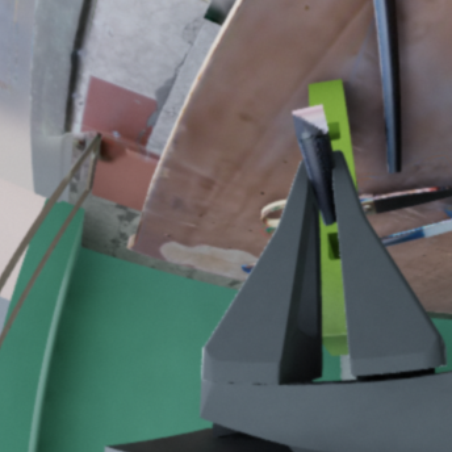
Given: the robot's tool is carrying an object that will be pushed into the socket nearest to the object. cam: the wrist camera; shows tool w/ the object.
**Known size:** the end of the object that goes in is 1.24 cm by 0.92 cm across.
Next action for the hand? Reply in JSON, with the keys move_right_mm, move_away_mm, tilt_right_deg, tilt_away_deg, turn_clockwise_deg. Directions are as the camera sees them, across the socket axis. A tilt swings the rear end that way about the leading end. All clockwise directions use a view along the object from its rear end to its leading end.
{"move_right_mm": -0.6, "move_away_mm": 0.1, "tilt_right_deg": 0, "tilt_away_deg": 2, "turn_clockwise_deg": 6}
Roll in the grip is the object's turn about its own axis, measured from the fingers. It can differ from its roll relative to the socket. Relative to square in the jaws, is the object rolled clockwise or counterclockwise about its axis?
Counterclockwise
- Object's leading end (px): (332, 211)
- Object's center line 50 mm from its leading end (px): (313, 133)
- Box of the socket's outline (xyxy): [327, 230, 352, 260]
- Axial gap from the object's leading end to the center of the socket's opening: 31.8 mm
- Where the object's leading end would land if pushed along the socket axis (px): (340, 245)
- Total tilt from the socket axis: 2.5 degrees
